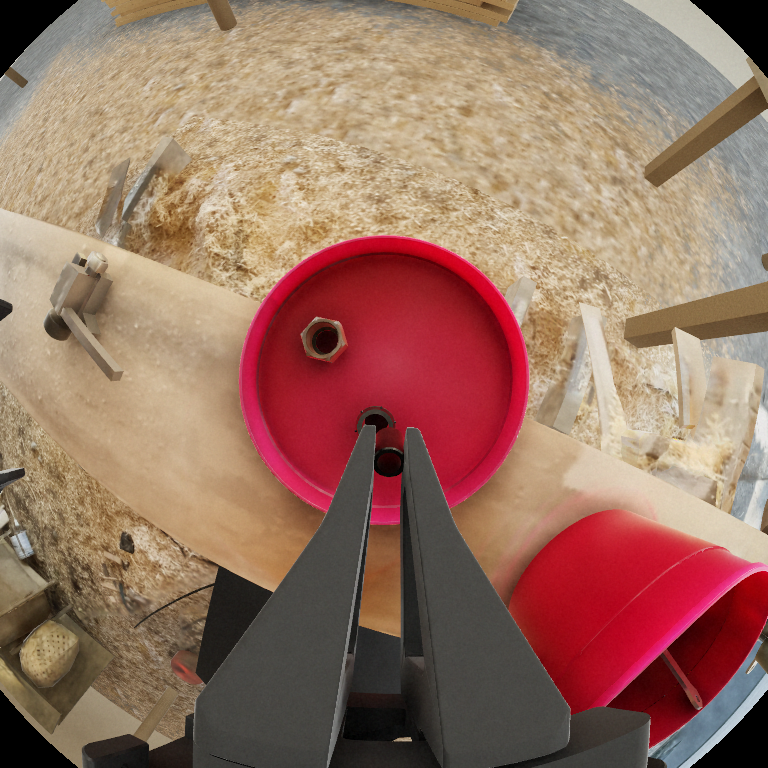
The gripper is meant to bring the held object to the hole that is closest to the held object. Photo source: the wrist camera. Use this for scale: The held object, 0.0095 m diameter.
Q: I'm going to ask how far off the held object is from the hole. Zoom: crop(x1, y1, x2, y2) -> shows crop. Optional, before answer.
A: crop(320, 380, 430, 490)
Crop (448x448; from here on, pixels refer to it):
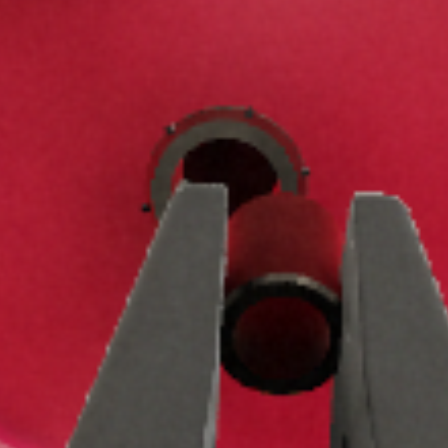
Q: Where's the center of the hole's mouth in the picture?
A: (224, 192)
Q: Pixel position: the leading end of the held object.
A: (281, 247)
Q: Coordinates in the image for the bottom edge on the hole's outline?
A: (225, 247)
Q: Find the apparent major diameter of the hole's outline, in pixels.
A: 110
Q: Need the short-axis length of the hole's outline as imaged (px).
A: 107
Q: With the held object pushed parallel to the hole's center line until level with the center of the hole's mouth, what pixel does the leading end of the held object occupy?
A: (280, 208)
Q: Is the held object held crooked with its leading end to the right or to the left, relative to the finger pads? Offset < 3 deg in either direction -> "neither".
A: neither
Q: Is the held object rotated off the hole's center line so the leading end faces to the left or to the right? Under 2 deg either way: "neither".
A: neither
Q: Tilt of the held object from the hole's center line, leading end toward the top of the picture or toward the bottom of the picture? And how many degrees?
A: 14.8 deg up
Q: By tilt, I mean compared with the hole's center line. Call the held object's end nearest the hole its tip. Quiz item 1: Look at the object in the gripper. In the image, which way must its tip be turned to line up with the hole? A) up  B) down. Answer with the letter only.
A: B
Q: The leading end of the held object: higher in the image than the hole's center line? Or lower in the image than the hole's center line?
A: Lower
